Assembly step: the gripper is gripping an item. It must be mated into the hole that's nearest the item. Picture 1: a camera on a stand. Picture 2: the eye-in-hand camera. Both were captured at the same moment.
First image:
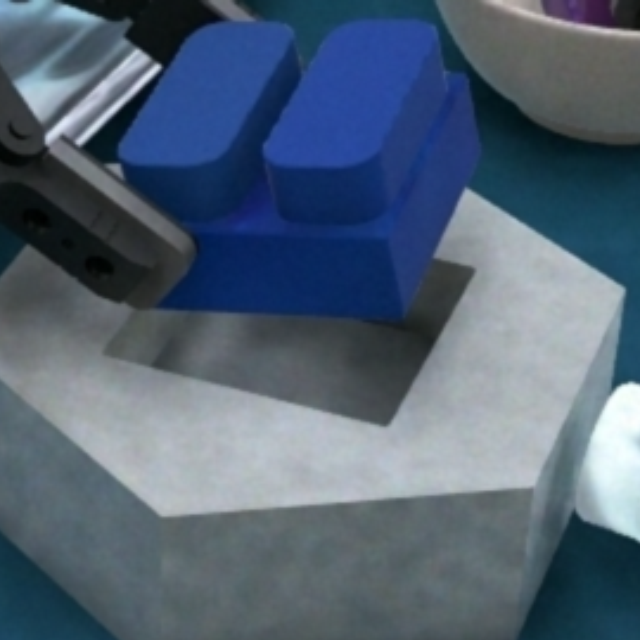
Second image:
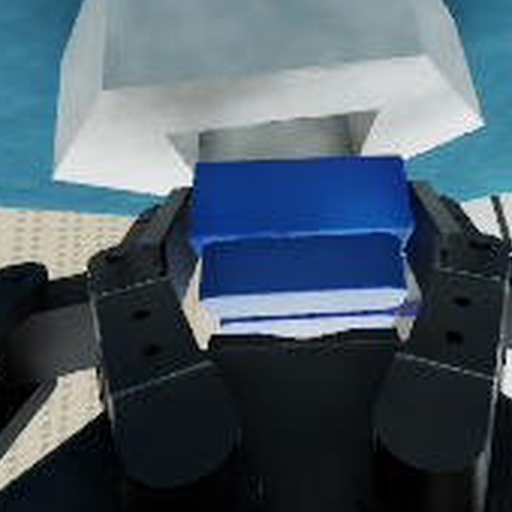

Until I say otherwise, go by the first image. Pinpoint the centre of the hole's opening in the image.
(293, 310)
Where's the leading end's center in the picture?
(310, 232)
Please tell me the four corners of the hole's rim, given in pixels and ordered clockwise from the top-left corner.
(209, 206), (477, 268), (388, 428), (100, 354)
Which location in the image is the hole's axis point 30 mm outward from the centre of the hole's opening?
(299, 195)
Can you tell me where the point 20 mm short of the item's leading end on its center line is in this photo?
(292, 156)
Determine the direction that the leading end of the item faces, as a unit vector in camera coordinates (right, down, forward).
[0.22, 0.76, 0.62]
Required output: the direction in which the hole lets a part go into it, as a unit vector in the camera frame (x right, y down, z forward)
[-0.01, 0.79, 0.62]
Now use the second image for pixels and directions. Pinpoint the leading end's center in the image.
(301, 198)
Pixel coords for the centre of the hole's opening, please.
(277, 151)
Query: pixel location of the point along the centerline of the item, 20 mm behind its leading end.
(303, 258)
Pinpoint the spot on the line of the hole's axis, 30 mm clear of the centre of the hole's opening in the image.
(287, 241)
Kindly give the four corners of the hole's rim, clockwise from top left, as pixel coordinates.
(163, 134), (380, 108), (356, 163), (201, 183)
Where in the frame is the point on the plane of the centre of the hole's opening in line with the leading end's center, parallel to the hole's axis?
(295, 149)
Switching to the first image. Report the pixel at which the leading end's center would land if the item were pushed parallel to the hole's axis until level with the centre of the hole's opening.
(306, 295)
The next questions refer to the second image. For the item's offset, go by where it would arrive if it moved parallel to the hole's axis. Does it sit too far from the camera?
Yes.
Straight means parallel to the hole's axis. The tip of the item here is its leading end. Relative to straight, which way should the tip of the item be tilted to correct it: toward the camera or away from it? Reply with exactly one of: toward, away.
toward
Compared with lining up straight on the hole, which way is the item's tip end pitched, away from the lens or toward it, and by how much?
Away from the lens, 12°
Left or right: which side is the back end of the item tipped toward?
Left
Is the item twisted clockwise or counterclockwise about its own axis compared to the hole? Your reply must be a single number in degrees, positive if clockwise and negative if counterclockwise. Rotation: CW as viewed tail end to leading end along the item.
-1
